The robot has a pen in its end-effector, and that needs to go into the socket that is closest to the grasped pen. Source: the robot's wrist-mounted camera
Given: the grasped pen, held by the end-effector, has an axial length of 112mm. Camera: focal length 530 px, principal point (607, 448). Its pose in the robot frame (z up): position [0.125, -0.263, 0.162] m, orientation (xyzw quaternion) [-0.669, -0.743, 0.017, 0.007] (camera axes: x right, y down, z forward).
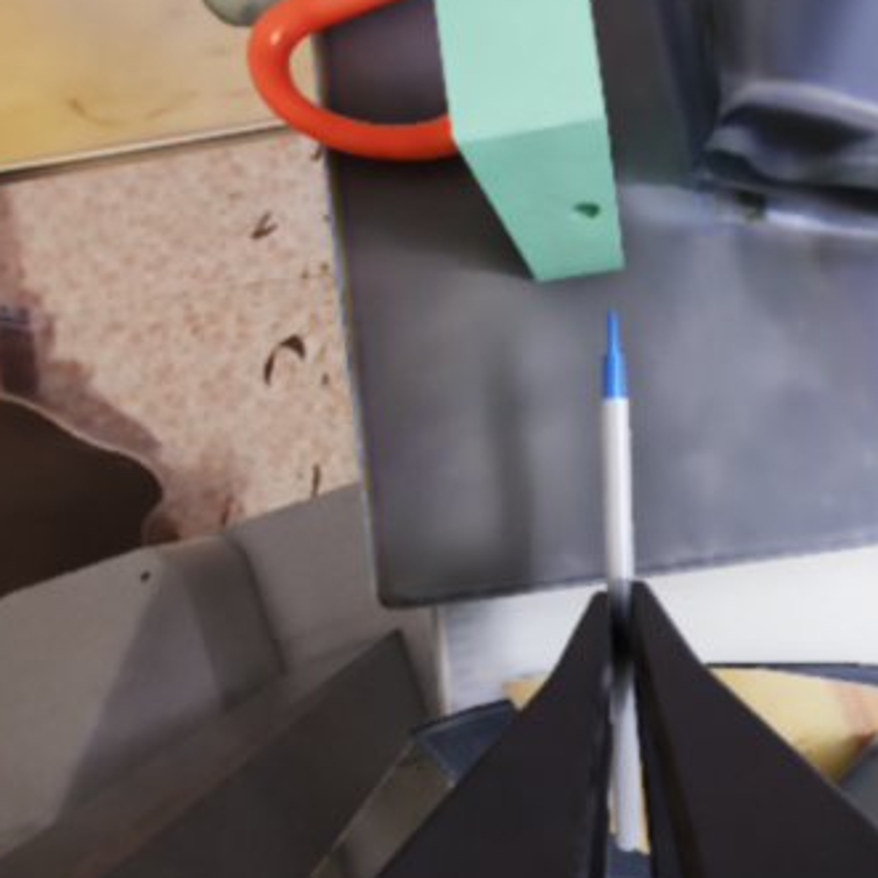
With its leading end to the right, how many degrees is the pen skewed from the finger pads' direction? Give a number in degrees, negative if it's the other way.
-0.1
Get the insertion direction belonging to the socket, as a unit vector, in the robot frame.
[-0.97, -0.24, 0.00]
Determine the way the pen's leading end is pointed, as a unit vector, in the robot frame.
[-0.99, -0.13, 0.08]
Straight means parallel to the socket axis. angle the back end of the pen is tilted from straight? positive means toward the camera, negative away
-4.4°
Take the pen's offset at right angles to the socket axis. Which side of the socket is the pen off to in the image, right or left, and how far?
Right, 3.0 mm
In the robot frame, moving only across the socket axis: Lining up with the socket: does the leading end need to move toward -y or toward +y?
-y
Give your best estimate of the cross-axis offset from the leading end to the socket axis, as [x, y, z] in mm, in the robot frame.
[0.7, -2.9, -0.2]
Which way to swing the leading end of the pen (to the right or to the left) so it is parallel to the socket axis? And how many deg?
6.1° left
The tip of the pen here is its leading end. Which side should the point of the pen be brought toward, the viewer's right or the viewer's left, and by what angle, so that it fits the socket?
The viewer's left, 6.1°
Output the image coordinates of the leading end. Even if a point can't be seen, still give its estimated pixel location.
(611, 311)
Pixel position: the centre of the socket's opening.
(583, 211)
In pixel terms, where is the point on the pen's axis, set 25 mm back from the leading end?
(615, 433)
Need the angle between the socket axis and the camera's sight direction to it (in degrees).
63.8
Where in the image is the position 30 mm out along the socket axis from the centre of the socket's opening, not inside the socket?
(602, 354)
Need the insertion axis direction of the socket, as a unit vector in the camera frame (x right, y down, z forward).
[-0.14, -0.99, 0.04]
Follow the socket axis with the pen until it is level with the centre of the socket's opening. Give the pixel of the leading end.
(597, 209)
